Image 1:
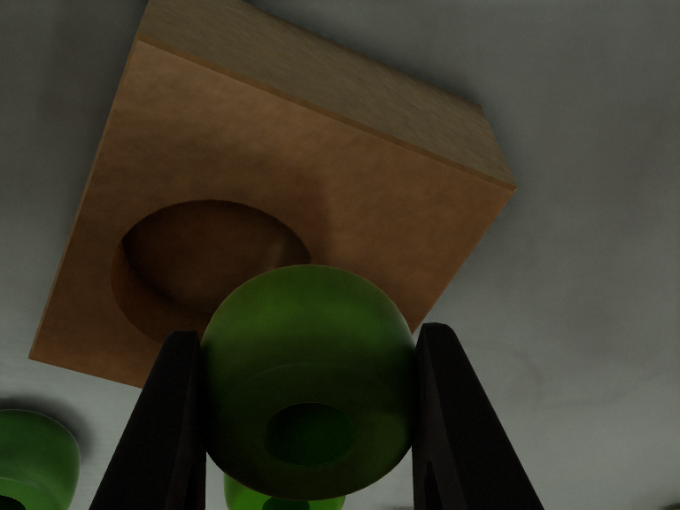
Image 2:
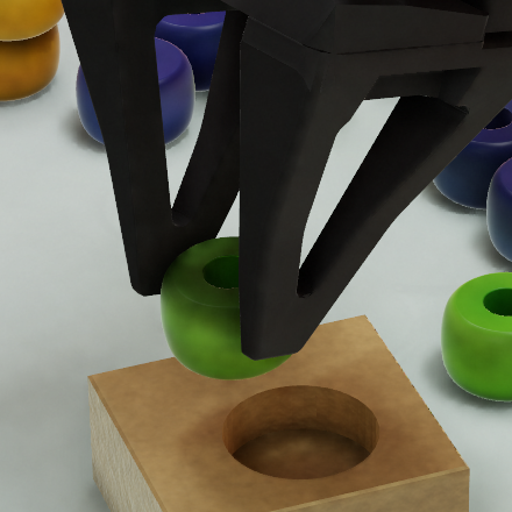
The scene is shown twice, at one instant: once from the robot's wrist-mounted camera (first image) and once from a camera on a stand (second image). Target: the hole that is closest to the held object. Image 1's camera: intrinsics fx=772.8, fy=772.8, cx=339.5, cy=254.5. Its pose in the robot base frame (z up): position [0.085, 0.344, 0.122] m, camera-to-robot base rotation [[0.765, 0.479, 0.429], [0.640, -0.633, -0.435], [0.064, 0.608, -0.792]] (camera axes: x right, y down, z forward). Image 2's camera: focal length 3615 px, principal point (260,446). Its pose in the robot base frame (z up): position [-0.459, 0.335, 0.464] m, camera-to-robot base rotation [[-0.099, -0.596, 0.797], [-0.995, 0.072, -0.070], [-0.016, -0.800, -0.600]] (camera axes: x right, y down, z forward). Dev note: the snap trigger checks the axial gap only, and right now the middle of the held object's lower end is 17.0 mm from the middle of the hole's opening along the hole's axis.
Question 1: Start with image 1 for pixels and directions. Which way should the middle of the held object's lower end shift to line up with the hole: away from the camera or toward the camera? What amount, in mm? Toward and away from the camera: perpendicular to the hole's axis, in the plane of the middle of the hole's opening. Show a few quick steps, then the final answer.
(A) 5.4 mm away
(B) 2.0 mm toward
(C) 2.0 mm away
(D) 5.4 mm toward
Image 1: leading end at (307,336), hole at (214,284)
Image 2: leading end at (235,344), hole at (300,431)
Let g be the gap along the axis, d the offset away from image 1's camera, and s the offset to the right in image 1
s ≈ 13.7 mm
In image 1 it looks 5.9 mm out along the axis: 0.64 g + 0.77 d - 0.07 s = 5.9
In image 2 it looks -13.0 mm across the axis (right is positive): 0.76 d - 0.65 s = -13.0
Solving: g = 17.2 mm, d = -5.4 mm
Final answer: A
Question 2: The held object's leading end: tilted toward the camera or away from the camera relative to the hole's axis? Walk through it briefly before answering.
If it were straight, the held object would be seen about 43° from end-on
It's seen about 39° from end-on
Its rear end leans 43 - 39 = 4° toward the camera, so its leading end points away from the camera
Final answer: Away
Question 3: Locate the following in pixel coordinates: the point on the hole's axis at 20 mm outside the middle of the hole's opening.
(205,378)
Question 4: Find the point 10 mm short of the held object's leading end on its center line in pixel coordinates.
(308,386)
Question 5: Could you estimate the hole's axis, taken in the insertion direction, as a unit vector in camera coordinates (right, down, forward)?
[-0.06, -0.61, 0.79]
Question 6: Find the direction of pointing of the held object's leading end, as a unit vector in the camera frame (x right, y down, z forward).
[-0.05, -0.55, 0.84]
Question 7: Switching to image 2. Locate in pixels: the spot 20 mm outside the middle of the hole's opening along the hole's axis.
(299,351)
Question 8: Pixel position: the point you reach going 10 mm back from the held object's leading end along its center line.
(232,305)
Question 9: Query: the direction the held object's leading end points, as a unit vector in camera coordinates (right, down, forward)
[0.06, 0.76, 0.65]
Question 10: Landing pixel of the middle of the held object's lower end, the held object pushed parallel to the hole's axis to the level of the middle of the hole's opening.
(237,412)
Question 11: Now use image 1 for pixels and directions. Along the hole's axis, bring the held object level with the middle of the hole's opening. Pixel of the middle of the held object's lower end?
(304,260)
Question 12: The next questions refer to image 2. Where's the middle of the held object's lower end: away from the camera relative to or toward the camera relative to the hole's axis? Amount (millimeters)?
7.1 mm away
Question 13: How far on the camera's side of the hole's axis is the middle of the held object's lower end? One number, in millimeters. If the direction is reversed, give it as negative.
-7.1
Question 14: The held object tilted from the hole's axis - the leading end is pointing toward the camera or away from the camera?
Away
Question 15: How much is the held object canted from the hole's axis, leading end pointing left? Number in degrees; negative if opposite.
-2
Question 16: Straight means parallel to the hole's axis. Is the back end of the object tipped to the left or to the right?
left
